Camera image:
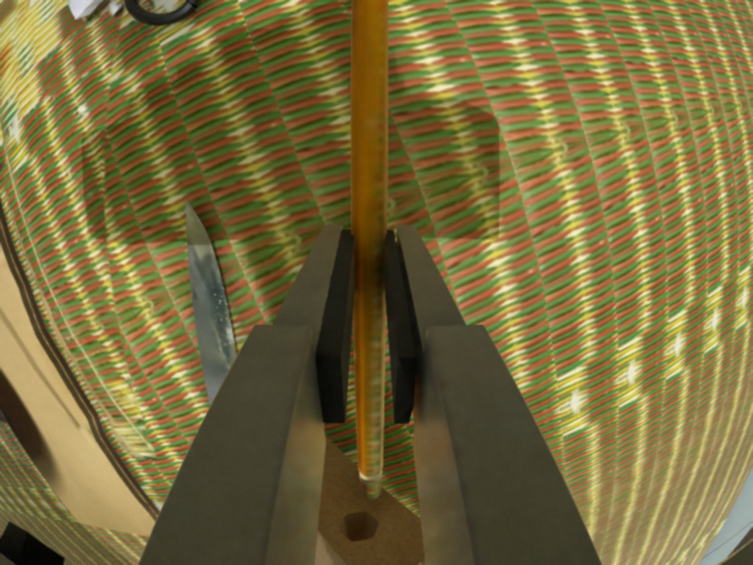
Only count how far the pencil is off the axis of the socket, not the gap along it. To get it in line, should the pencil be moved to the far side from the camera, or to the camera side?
To the camera side, 9.9 mm.
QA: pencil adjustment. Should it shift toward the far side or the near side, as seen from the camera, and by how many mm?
Near side, 9.9 mm
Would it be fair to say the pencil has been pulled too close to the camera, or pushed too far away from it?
pushed
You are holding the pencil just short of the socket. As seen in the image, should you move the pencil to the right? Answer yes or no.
No
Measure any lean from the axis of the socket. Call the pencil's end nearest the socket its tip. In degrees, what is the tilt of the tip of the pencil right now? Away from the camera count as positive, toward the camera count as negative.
+4°
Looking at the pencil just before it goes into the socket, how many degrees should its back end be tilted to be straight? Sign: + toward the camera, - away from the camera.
-4°
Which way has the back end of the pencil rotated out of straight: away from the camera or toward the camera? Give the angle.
Toward the camera, 4°
